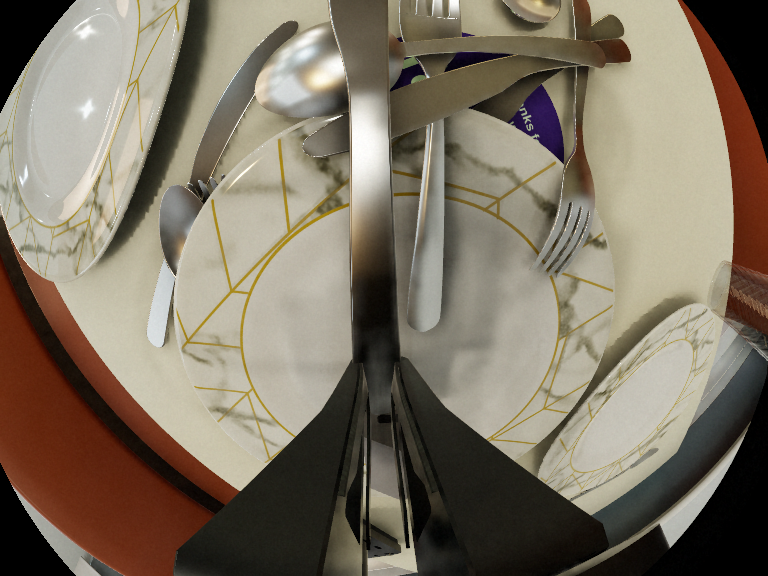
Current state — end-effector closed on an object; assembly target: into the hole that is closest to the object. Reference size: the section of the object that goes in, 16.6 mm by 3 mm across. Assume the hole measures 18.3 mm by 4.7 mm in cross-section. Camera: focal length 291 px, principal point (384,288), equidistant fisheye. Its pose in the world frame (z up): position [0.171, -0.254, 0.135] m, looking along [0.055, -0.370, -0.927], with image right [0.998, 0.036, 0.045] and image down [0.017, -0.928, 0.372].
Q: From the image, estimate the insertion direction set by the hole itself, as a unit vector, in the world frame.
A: [0.07, -1.00, 0.00]

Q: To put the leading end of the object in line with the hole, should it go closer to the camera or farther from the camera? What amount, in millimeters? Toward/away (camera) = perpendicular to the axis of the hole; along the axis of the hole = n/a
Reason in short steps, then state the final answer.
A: Leading end at (379,411), hole at (400,417)
Gap along the axis ≈ 7.8 mm
Pushed straight in, it lands at (380,424)
Its miss has a component of 6.4 px closer to the camera
Scale that way ≈ 1.8 px/mm
Offset = 6.4 / 1.8 = 3.6 mm
Answer: farther, 3.6 mm

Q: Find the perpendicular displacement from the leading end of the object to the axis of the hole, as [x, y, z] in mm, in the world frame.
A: [8.1, 0.6, -3.2]

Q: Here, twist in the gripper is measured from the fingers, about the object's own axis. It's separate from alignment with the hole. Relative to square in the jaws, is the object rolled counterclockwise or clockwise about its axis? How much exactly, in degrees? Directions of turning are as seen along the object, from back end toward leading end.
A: clockwise, 1°

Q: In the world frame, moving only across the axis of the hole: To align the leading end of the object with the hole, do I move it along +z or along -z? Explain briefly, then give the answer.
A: Move right ≈ 8.0 mm, along [1.00, 0.07, 0.04]
Move farther from the camera ≈ 3.5 mm, along [0.04, 0.00, -1.00]
z: 8.0 × 0.04 + 3.5 × -1.0 = -3.2 mm
Answer: -z

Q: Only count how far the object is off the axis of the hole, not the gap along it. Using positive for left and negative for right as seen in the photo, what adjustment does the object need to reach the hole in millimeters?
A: -8.0 mm

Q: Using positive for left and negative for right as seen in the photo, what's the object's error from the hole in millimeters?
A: +8.0 mm

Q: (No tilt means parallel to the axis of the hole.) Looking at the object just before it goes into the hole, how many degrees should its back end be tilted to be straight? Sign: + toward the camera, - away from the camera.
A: -3°

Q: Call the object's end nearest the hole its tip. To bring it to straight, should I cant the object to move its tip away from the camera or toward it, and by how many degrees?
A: Tip toward the camera, 3°
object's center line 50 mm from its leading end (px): (373,292)
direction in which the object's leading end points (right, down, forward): [0.03, 0.91, 0.42]
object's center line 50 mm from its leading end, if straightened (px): (372,289)
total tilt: 3°
